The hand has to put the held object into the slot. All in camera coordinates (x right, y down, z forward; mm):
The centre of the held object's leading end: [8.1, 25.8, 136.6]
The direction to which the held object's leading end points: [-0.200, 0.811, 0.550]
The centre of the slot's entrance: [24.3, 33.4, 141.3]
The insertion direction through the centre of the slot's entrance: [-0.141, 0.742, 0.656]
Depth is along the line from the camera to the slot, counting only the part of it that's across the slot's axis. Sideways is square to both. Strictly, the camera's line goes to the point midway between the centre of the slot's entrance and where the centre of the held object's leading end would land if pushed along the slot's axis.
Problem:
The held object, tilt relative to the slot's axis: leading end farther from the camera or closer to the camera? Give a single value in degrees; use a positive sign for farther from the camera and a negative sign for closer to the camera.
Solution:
-8
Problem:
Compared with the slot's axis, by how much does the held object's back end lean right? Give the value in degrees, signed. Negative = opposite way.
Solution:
1
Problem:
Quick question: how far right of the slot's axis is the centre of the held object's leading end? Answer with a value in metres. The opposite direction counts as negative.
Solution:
-0.0167
